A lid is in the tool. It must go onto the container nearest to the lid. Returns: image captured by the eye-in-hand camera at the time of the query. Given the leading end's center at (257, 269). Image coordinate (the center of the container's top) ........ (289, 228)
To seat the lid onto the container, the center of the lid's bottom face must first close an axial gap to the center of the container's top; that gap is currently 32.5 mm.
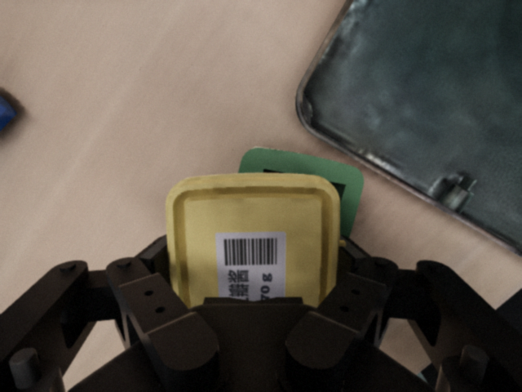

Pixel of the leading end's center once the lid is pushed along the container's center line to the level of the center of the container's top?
(256, 238)

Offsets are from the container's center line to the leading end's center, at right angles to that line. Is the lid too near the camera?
No

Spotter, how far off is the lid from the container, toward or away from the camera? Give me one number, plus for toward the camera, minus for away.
-2.8 mm

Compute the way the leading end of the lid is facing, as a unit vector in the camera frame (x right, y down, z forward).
[-0.03, -0.27, 0.96]

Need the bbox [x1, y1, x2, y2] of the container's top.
[217, 142, 370, 301]

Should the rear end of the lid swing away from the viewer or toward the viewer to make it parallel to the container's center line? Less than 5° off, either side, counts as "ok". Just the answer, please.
ok

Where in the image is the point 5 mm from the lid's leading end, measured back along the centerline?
(258, 275)

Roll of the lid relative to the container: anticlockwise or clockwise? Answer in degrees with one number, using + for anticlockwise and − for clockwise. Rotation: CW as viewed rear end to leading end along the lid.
11

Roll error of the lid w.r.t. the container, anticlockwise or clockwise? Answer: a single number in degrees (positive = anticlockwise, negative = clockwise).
11

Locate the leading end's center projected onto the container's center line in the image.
(298, 257)

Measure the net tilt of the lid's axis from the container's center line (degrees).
1
